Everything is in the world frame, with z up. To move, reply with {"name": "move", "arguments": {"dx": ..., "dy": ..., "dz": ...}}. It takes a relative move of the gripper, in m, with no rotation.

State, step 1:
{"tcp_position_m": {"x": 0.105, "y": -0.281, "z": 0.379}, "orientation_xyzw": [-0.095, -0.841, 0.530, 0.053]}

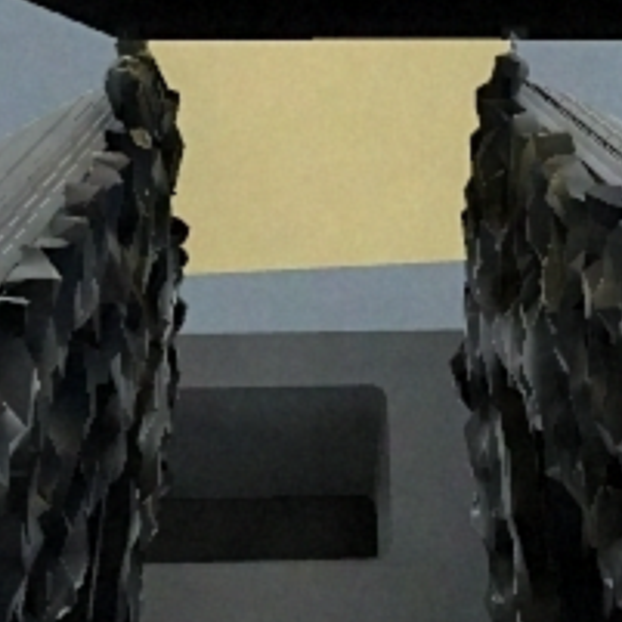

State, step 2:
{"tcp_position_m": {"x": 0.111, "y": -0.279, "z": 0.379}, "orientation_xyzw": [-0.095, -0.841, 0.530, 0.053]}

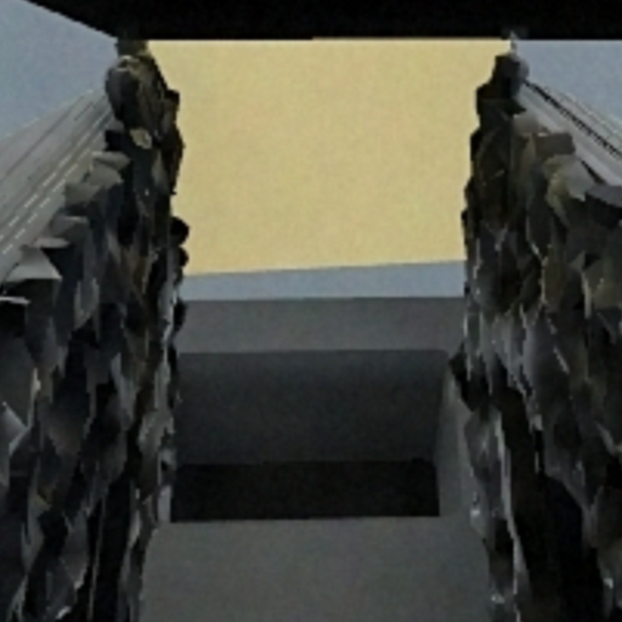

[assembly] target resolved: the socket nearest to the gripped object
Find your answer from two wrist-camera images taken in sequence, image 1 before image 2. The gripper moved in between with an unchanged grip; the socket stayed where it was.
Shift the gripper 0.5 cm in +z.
{"name": "move", "arguments": {"dx": 0.000, "dy": 0.000, "dz": 0.005}}

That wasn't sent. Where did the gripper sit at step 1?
{"x": 0.105, "y": -0.281, "z": 0.379}

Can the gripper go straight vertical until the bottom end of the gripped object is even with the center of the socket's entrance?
{"name": "move", "arguments": {"dx": 0.000, "dy": 0.000, "dz": -0.035}}
